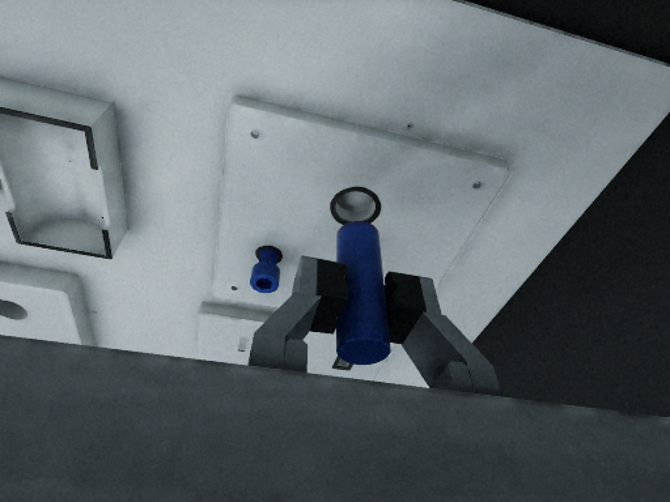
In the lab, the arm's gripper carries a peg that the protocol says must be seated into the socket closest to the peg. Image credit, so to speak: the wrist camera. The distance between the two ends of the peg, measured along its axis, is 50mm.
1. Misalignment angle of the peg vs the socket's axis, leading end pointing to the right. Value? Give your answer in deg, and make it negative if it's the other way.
0
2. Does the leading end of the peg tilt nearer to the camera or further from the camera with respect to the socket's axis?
Nearer
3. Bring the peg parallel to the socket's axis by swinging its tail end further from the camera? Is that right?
No
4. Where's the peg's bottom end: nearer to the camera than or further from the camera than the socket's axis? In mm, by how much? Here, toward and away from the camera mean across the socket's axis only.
5 mm nearer
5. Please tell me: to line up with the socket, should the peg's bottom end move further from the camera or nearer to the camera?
Further
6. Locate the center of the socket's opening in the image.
(355, 207)
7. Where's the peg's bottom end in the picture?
(357, 235)
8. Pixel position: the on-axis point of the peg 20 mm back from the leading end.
(359, 276)
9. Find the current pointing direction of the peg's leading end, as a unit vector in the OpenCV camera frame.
[0.00, -0.73, 0.68]
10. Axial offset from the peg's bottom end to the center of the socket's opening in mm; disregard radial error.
23 mm
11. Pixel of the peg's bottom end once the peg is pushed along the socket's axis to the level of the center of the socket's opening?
(356, 198)
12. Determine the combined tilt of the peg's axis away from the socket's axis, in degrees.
3
